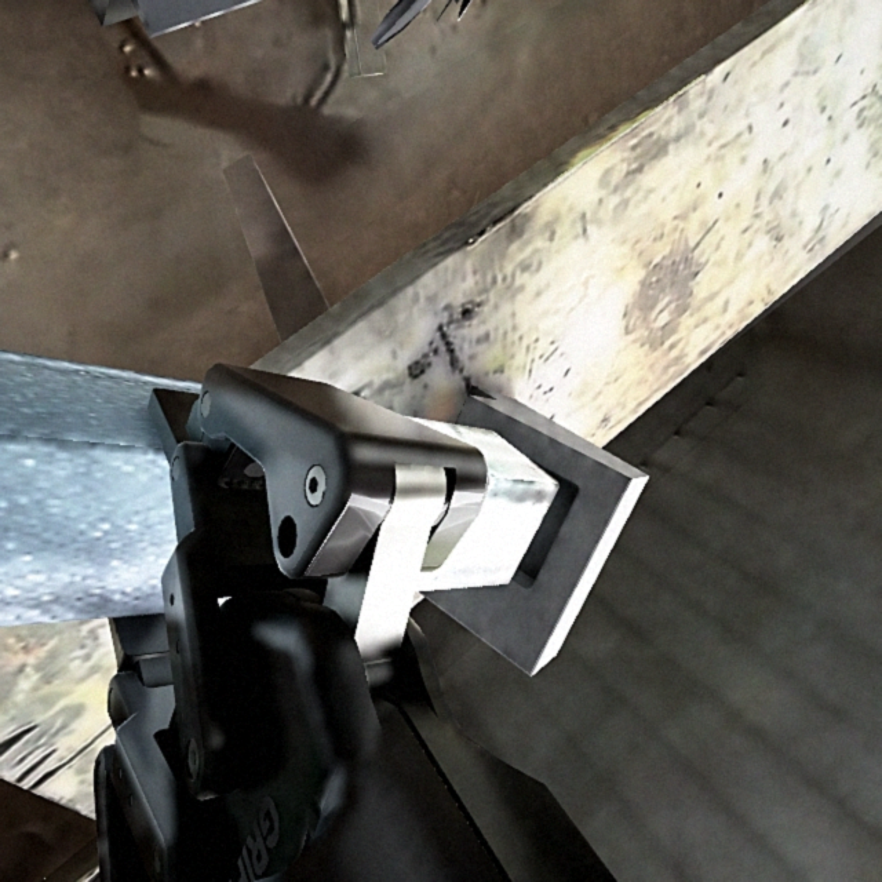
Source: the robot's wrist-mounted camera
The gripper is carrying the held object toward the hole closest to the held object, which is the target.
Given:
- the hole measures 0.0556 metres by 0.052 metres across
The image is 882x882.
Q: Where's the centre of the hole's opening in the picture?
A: [508, 512]
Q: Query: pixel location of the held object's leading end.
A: [498, 504]
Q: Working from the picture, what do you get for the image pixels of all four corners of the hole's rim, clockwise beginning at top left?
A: [487, 436], [581, 487], [529, 591], [444, 534]
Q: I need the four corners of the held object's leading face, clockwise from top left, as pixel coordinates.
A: [489, 428], [560, 484], [507, 586], [446, 521]
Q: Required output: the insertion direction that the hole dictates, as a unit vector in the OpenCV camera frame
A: [0.52, 0.02, 0.86]
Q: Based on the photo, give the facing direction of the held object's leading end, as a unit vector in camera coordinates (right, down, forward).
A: [0.75, 0.10, 0.65]
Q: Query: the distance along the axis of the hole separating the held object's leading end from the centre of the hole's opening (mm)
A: 13.4 mm
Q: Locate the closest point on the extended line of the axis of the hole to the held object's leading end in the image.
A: [496, 514]
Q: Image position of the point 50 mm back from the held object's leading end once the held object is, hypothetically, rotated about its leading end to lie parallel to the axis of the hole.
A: [441, 514]
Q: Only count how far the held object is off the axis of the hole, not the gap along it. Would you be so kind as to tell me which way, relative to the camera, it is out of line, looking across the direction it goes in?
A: Toward the camera
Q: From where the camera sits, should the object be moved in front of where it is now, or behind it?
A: behind
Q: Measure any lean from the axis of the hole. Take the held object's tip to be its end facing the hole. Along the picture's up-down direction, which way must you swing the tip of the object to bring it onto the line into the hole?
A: Upward
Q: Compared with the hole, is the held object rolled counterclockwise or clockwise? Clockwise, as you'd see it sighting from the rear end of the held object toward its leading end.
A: clockwise
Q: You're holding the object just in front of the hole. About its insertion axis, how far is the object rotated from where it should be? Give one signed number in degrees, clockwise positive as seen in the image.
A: +3.9°
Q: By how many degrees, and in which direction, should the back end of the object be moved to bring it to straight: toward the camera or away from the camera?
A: 16.3°, toward the camera
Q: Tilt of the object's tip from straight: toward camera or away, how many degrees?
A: Toward, 16.3°
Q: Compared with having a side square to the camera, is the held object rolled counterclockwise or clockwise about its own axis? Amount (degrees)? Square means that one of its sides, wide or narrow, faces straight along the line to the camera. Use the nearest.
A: clockwise, 31.8°
